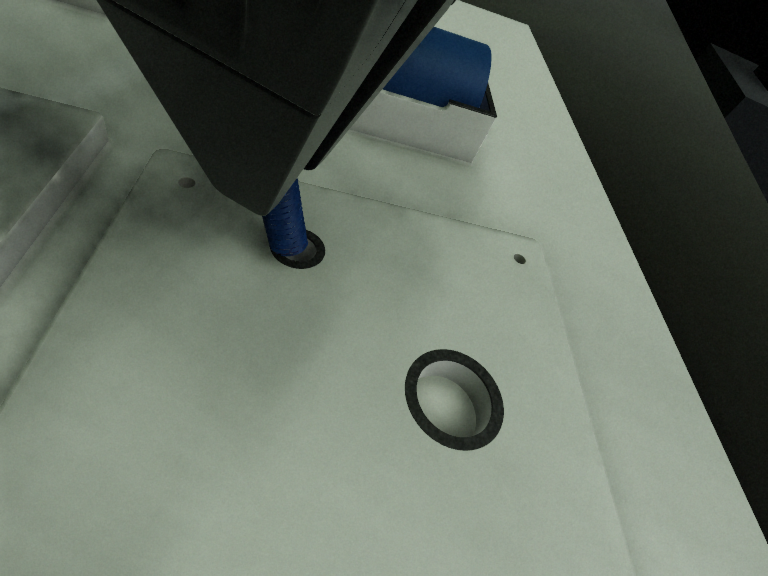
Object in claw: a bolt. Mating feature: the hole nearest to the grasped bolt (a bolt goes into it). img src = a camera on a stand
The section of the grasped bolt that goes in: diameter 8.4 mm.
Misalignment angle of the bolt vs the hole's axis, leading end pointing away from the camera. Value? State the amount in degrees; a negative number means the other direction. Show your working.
Leading end at (288, 244)
10 mm back along its center line: (281, 207)
If it were straight, that would be at (294, 210)
The difference has a component of 1.4 px further from the camera
At about 3.42 px/mm, that's 1.4 / 3.42 = 0.4 mm
Its tail end leans asin(0.4 / 10) = 2° that way, so its leading end points nearer to the camera
Answer: -2
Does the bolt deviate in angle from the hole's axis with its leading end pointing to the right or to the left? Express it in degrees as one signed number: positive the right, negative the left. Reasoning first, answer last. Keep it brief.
Leading end at (288, 244)
10 mm back along its center line: (281, 207)
If it were straight, that would be at (294, 210)
The difference has a component of 14.1 px to the left
At about 5.14 px/mm, that's 14.1 / 5.14 = 2.7 mm
Its tail end leans asin(2.7 / 10) = 16° that way, so its leading end points to the right
Answer: +16
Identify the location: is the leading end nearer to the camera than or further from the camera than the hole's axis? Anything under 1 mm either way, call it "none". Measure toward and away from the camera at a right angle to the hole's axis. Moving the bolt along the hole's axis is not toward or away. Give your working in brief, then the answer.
Leading end at (288, 244), hole at (298, 247)
Gap along the axis ≈ 6.1 mm
Pushed straight in, it lands at (285, 262)
Its miss has a component of 16.8 px nearer to the camera
Scale that way ≈ 3.22 px/mm
Offset = 16.8 / 3.22 = 5.2 mm
Answer: nearer
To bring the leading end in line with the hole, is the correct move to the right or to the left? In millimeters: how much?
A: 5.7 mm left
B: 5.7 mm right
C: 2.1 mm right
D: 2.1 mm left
C
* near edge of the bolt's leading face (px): (286, 257)
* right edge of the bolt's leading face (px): (308, 244)
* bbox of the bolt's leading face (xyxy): [269, 231, 307, 257]
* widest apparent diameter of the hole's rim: 38 px
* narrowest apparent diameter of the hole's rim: 27 px
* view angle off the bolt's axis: 48 deg
